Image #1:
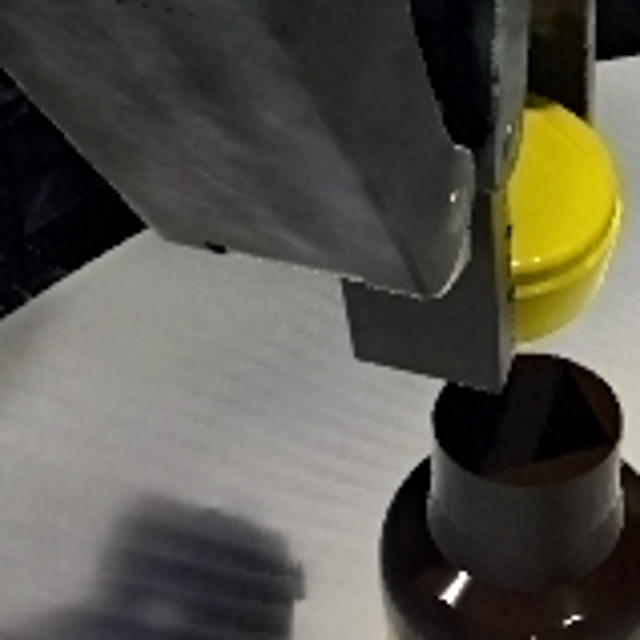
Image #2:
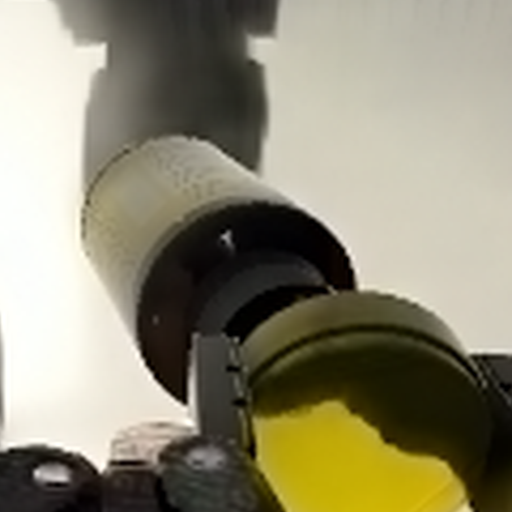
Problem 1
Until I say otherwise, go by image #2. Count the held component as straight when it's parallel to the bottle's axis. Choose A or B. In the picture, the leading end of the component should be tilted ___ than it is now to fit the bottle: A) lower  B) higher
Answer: A
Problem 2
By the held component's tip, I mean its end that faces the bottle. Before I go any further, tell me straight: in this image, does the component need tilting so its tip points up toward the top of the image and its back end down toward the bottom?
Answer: No
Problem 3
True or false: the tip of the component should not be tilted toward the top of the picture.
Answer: True
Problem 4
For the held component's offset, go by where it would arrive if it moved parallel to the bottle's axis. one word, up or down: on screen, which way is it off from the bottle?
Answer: up
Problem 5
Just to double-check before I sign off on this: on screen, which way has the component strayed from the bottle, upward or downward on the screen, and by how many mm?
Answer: Upward, 7.6 mm
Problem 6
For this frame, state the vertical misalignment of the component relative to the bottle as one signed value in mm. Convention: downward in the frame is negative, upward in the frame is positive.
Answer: +7.6 mm
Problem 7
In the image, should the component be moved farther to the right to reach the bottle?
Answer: Yes
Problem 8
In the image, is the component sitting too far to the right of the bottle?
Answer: No
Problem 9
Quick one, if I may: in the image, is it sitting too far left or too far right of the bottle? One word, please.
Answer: left
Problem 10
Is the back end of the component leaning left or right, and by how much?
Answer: Left, 13°
